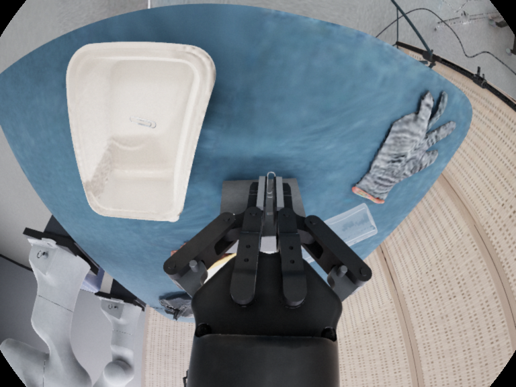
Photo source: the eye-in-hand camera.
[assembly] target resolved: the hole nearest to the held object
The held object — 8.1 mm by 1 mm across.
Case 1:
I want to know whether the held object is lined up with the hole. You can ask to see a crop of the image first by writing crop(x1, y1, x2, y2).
crop(200, 150, 300, 250)
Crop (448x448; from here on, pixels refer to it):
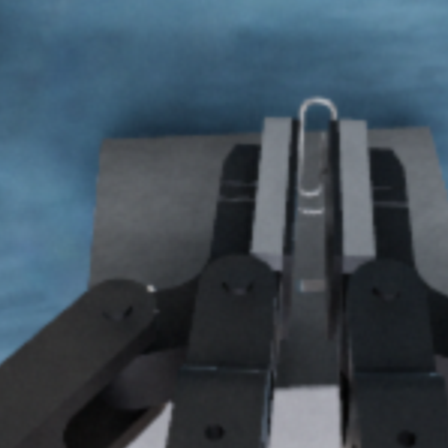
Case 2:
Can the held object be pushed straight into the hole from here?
No. Swing the held object's tail end 3 degrees closer to the camera, pivoting on its leading end. Roll it 7 degrees counterclockwise, as seen from its tail end. Move the held object 4.0 mm right and 2.0 mm farther from the camera. Then push it straight in.
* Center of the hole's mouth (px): (323, 285)
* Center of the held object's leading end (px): (310, 213)
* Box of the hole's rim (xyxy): [300, 278, 347, 292]
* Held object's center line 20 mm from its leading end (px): (314, 139)
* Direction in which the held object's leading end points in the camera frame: [0.00, 0.72, 0.69]
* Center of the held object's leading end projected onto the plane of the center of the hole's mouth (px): (305, 290)
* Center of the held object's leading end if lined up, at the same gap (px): (329, 207)
